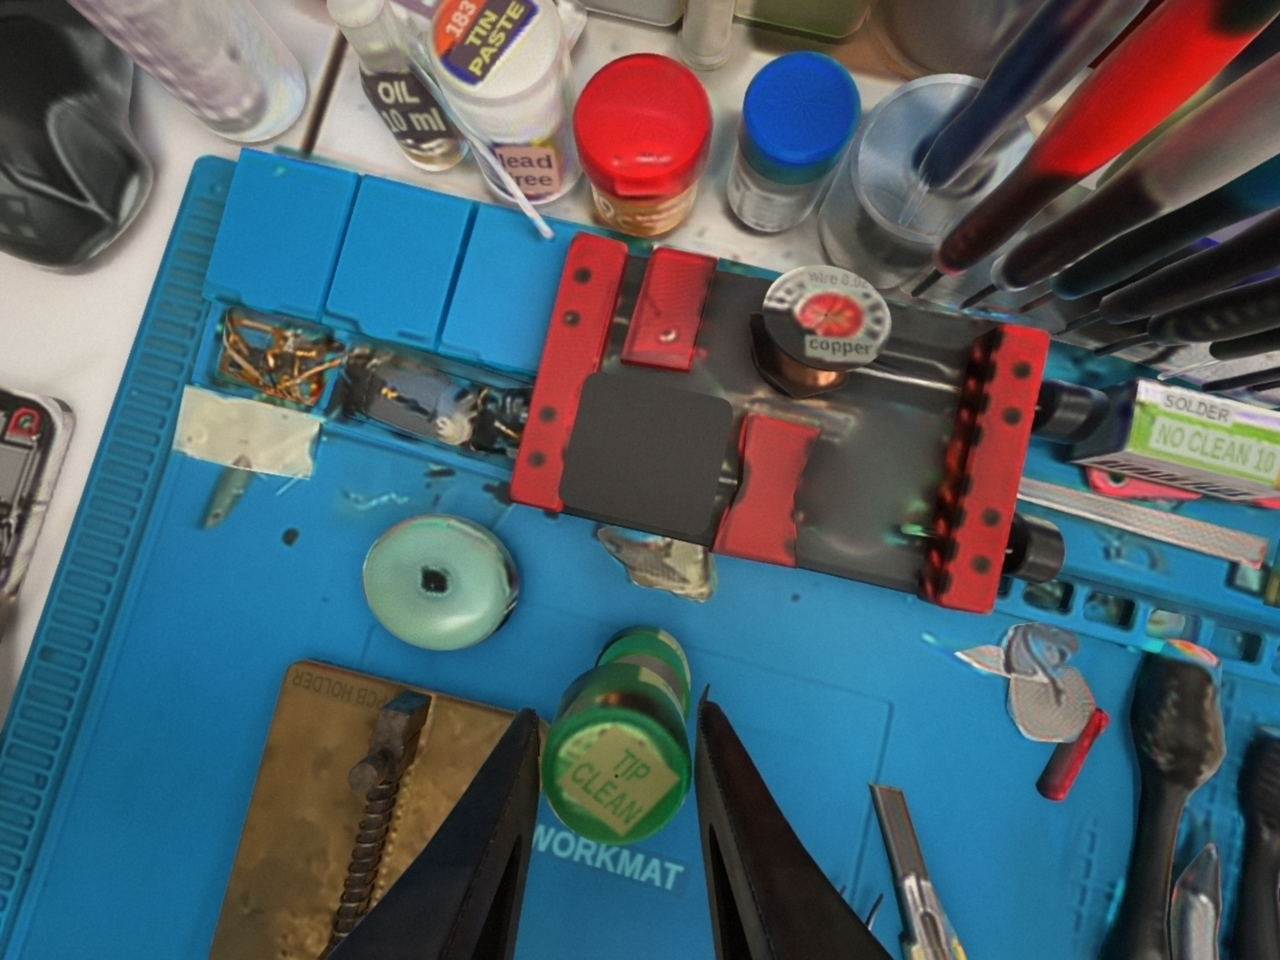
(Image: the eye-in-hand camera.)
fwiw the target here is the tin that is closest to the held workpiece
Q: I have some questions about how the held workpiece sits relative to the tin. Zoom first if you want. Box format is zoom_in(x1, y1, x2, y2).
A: zoom_in(450, 550, 720, 820)
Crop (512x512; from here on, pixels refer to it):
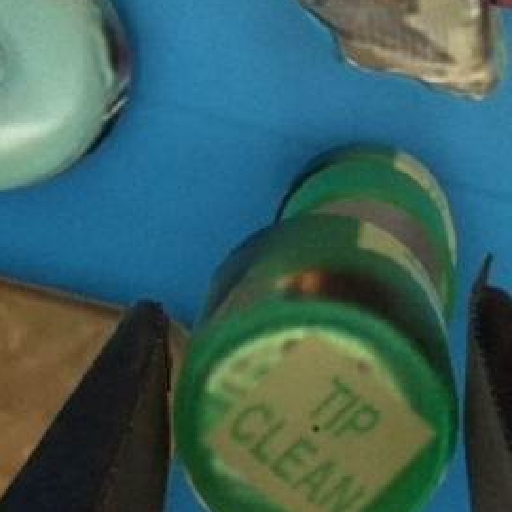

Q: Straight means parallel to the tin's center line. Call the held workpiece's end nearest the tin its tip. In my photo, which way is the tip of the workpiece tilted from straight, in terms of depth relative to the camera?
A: Toward the camera

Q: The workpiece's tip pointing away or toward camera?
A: toward

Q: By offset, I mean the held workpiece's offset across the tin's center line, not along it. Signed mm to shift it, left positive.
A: -4.2 mm

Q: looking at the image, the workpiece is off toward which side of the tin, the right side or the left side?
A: the left side

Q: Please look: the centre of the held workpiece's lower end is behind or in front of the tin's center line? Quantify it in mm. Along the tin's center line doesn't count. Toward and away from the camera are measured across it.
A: behind, 1.1 mm

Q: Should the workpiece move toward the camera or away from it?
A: toward

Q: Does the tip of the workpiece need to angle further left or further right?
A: Further right
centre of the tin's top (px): (359, 286)
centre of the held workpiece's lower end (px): (320, 336)
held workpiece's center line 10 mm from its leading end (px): (317, 386)
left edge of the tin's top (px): (263, 272)
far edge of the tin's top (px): (347, 386)
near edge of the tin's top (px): (371, 187)
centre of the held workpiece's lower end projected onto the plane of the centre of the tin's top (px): (327, 290)
